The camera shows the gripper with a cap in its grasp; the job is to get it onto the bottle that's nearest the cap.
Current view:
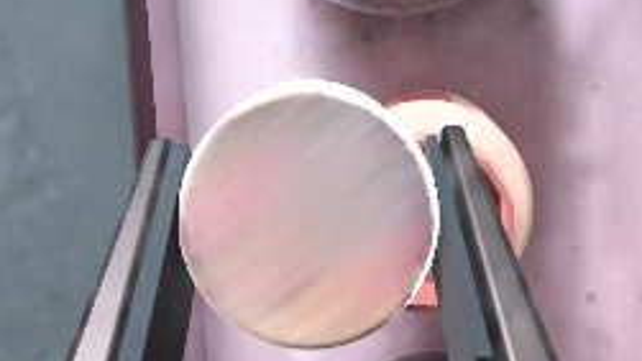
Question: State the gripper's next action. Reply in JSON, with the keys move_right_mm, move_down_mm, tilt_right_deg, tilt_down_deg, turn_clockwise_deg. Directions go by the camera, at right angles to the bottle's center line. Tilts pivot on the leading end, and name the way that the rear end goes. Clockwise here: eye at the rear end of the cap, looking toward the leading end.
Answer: {"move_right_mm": 20.8, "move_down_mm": 9.4, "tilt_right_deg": -9, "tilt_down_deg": -1, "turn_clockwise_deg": 0}

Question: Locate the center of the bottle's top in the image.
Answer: [428, 225]

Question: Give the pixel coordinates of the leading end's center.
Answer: [310, 193]

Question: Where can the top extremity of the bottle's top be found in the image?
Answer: [427, 138]

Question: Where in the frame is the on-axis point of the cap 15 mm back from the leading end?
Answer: [308, 212]

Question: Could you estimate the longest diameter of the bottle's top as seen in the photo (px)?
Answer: 178 px

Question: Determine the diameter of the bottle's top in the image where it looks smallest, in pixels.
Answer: 168 px

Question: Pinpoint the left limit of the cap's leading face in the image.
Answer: [196, 193]

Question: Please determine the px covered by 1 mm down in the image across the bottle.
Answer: 5.0

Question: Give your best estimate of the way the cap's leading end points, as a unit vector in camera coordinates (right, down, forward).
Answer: [0.00, 0.05, 1.00]

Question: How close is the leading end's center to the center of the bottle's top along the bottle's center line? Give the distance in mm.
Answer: Can't tell exactly when looking along the axis: about 11 to 27 mm. A side view would settle it.

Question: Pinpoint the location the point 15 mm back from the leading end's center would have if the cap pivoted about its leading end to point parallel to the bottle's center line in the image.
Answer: [293, 209]

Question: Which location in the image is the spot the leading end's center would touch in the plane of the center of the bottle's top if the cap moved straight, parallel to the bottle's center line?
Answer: [327, 176]
